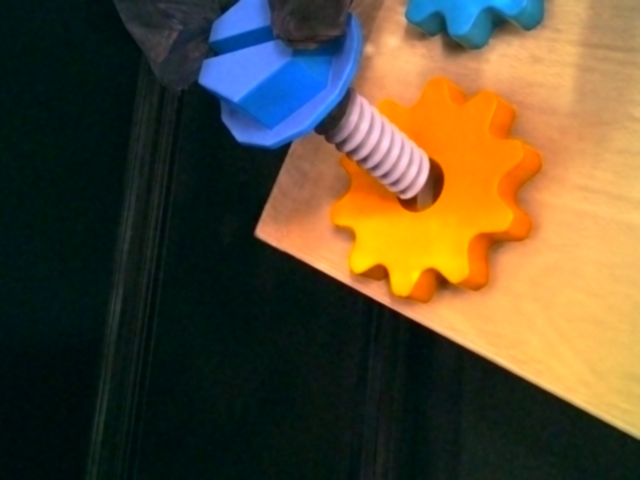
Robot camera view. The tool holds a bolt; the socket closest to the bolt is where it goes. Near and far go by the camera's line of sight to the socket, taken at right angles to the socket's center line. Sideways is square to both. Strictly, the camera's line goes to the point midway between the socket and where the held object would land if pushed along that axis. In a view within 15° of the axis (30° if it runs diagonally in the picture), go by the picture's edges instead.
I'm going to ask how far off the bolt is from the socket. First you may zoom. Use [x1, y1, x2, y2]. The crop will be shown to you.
[240, 40, 440, 240]
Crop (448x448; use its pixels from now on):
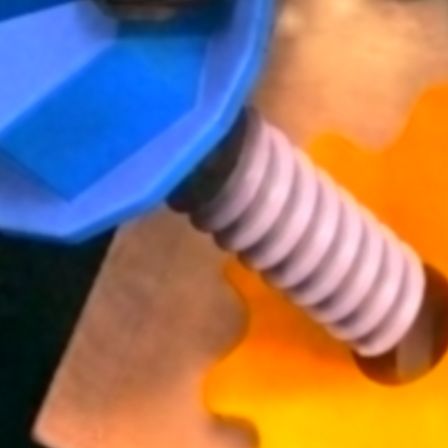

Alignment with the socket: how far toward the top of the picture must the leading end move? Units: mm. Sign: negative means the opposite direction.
-0.6

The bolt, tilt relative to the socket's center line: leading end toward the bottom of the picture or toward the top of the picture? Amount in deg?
9 degrees down

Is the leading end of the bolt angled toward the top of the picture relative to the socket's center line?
No
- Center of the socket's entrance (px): (401, 324)
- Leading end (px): (386, 310)
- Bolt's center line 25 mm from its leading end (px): (251, 197)
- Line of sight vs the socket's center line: 38 degrees
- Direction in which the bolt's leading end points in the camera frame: [0.59, 0.39, 0.71]
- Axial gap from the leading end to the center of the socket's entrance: 3.7 mm
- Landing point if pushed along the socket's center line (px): (406, 320)
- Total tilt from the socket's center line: 10 degrees
